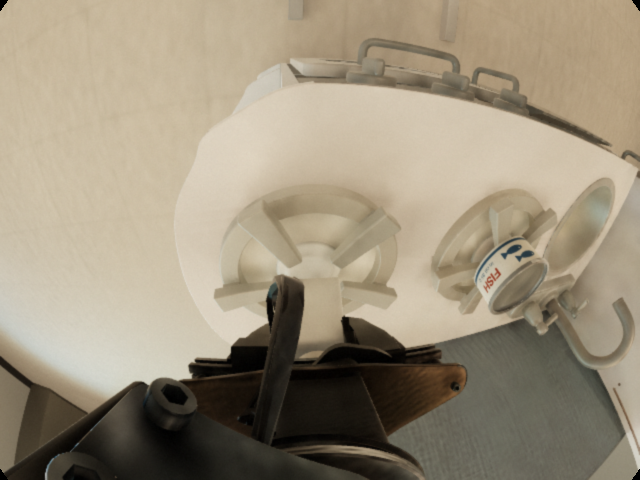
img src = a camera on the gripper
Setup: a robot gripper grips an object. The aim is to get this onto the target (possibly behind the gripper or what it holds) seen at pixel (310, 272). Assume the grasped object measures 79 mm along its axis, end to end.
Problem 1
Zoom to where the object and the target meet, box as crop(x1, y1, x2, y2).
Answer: crop(240, 220, 420, 400)
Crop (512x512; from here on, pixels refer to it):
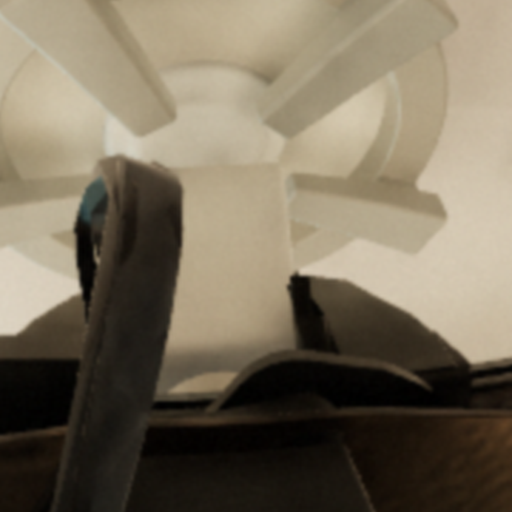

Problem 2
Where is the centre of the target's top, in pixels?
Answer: [200, 149]

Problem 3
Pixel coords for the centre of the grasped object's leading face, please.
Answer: [205, 233]

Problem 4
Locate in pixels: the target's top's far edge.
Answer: [207, 193]

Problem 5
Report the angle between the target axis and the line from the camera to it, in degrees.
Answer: 47°

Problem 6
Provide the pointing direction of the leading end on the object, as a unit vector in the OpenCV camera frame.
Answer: [-0.07, -0.31, 0.95]

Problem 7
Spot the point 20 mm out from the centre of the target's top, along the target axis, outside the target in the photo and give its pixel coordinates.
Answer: [210, 210]

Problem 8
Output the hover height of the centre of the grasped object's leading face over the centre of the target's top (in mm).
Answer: 24 mm

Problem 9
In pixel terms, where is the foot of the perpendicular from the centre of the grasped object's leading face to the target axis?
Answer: [212, 222]

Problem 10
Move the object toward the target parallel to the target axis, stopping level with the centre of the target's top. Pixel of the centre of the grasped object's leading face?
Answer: [194, 160]

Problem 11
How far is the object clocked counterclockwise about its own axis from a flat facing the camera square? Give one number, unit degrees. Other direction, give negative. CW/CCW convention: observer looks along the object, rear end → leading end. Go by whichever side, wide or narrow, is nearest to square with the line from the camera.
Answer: -2

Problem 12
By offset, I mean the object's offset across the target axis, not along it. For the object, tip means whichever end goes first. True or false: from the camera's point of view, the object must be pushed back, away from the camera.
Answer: False

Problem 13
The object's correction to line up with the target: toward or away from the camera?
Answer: Toward

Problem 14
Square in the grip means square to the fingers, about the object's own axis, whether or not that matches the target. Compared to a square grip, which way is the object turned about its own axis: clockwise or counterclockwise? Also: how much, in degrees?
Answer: clockwise, 2°

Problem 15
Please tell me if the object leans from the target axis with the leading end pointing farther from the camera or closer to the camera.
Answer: farther

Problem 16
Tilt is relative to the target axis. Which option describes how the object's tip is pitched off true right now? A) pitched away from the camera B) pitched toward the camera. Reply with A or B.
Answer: A
